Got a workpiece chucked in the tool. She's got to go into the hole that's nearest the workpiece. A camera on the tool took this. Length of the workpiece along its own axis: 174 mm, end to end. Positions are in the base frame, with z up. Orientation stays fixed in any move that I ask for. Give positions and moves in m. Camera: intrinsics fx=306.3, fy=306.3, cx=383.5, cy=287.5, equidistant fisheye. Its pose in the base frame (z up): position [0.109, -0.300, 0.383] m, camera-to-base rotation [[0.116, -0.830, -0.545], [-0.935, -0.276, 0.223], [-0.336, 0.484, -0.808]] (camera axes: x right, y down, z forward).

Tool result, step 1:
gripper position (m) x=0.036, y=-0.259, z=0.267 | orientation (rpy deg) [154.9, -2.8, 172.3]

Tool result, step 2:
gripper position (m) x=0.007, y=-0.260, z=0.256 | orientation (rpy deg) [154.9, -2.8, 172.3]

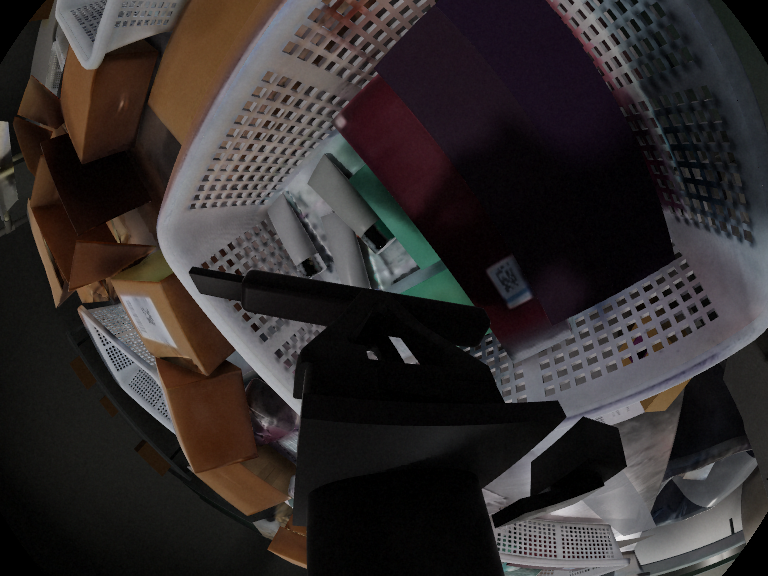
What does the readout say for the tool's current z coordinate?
0.256

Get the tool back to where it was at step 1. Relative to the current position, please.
x=0.029, y=0.001, z=0.011

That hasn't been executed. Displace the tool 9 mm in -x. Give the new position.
x=-0.002, y=-0.260, z=0.256
